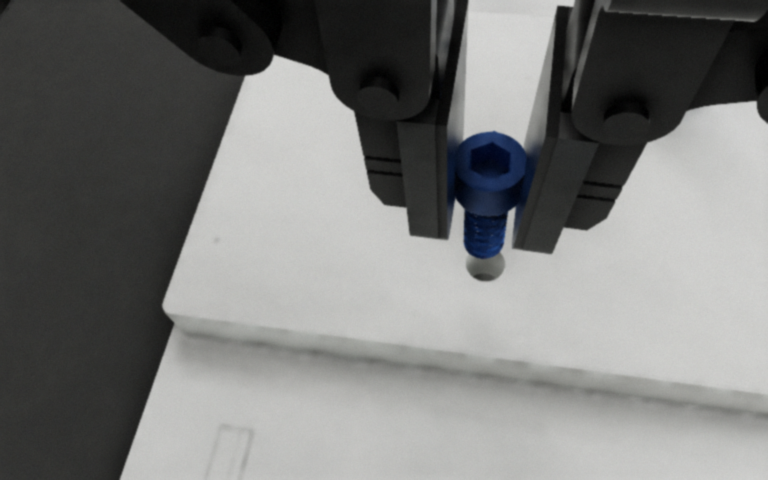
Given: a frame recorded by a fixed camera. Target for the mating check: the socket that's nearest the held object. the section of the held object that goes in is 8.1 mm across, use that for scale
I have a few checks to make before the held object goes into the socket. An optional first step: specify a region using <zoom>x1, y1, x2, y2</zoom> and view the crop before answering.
<zoom>350, 150, 580, 380</zoom>
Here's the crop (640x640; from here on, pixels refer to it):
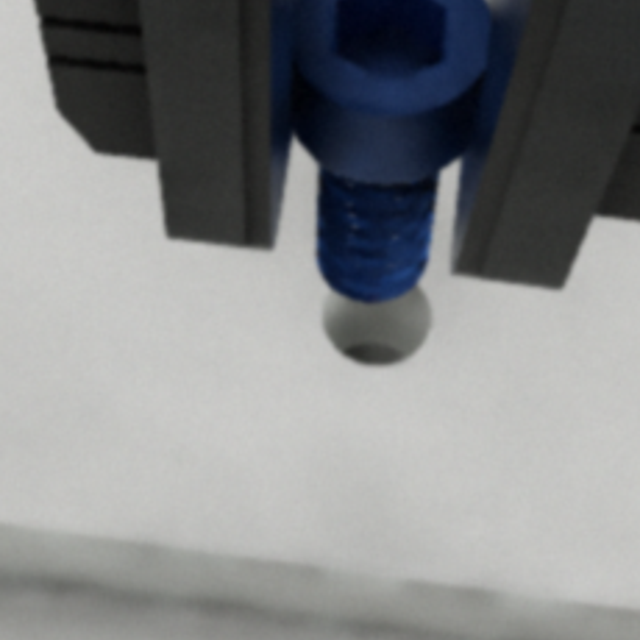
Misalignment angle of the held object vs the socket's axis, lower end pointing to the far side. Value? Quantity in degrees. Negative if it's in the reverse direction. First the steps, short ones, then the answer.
Lower end at (371, 258)
20 mm back along its center line: (383, 104)
If it were straight, that would be at (380, 107)
The difference has a component of 2.6 px to the far side
At about 13.01 px/mm, that's 2.6 / 13.01 = 0.2 mm
Its tail end leans asin(0.2 / 20) = 1° that way, so its lower end points to the near side
Answer: -1
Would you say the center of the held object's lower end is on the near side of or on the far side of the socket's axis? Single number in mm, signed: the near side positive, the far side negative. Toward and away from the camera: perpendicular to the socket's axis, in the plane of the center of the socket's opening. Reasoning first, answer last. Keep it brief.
Lower end at (371, 258), socket at (376, 315)
Gap along the axis ≈ 20.2 mm
Pushed straight in, it lands at (364, 376)
Its miss has a component of 60.9 px to the near side
Scale that way ≈ 10.72 px/mm
Offset = 60.9 / 10.72 = 5.7 mm
Answer: 5.7
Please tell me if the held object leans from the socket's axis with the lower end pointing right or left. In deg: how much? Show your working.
Lower end at (371, 258)
20 mm back along its center line: (383, 104)
If it were straight, that would be at (380, 107)
The difference has a component of 3.7 px right
At about 15.74 px/mm, that's 3.7 / 15.74 = 0.2 mm
Its tail end leans asin(0.2 / 20) = 1° that way, so its lower end points left
Answer: left, 1 degree
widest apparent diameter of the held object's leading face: 113 px
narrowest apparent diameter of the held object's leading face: 96 px
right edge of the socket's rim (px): (431, 319)
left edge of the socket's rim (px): (322, 312)
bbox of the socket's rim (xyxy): [323, 269, 430, 363]
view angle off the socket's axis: 27 degrees
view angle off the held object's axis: 30 degrees
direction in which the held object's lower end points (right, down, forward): [0.09, 0.50, 0.86]
